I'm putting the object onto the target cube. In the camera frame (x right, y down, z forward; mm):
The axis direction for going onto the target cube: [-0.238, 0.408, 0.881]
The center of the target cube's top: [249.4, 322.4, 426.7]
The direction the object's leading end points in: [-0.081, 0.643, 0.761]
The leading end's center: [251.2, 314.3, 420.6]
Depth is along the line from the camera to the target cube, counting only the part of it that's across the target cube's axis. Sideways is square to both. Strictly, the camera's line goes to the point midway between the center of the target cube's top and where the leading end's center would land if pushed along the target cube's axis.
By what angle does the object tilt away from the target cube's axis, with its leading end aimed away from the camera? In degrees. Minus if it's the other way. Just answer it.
13.0
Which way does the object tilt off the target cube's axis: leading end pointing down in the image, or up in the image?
Down
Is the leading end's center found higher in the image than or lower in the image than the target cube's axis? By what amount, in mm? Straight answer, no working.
4.4 mm higher
